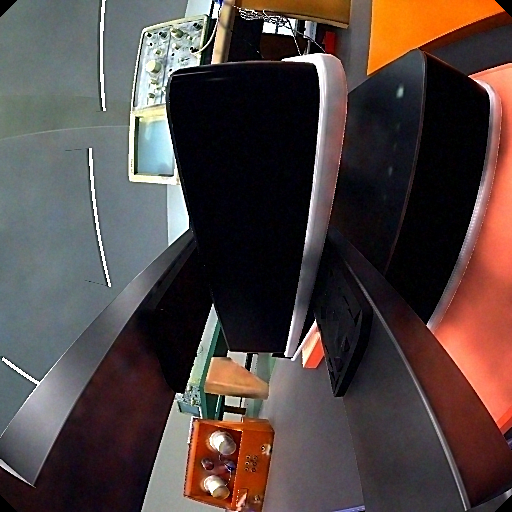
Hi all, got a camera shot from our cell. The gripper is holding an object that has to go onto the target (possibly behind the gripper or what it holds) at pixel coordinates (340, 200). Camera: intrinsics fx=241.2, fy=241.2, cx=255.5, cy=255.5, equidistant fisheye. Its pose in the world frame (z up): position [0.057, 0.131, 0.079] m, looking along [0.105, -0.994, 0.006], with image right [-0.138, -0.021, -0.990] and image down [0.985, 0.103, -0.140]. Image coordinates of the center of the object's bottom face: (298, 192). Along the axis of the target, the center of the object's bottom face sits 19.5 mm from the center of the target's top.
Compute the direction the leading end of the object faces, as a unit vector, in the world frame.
[-0.14, 0.02, -0.99]
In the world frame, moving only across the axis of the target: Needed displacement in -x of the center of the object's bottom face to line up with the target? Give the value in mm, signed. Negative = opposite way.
-0.3
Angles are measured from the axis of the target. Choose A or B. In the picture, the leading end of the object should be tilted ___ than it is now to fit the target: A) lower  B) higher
A
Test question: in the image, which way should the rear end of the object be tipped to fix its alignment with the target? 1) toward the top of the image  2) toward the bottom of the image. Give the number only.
1
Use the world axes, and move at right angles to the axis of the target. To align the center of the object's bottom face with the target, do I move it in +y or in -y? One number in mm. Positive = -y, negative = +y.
-0.3
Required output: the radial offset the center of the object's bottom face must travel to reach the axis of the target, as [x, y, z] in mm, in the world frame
[0.3, 0.3, 0.0]
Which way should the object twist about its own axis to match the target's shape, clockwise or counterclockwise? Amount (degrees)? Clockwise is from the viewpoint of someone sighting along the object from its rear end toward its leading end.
Counterclockwise, 22 degrees
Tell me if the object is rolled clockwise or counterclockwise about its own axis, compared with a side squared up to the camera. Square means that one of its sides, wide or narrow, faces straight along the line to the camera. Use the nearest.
Clockwise
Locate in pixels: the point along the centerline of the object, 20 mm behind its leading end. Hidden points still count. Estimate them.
(252, 191)
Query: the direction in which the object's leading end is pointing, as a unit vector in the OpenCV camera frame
[1.00, 0.00, -0.04]
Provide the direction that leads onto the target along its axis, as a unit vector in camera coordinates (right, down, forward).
[0.99, 0.14, -0.01]
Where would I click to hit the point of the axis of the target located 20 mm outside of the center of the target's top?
(296, 192)
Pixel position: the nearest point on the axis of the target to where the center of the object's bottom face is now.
(298, 192)
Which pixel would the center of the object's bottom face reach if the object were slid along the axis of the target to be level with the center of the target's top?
(340, 199)
